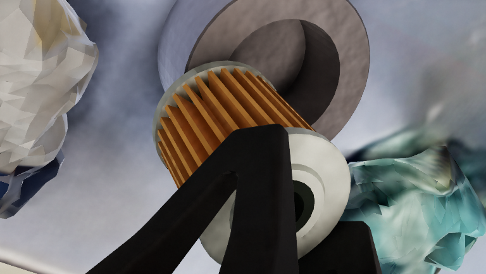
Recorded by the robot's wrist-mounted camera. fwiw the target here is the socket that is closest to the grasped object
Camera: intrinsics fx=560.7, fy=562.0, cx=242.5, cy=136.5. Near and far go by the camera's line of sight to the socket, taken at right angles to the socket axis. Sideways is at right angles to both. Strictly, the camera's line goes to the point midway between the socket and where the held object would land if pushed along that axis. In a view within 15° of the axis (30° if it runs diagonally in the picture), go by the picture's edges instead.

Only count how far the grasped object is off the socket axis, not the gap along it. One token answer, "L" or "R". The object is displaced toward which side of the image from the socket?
L
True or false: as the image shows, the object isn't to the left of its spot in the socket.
False
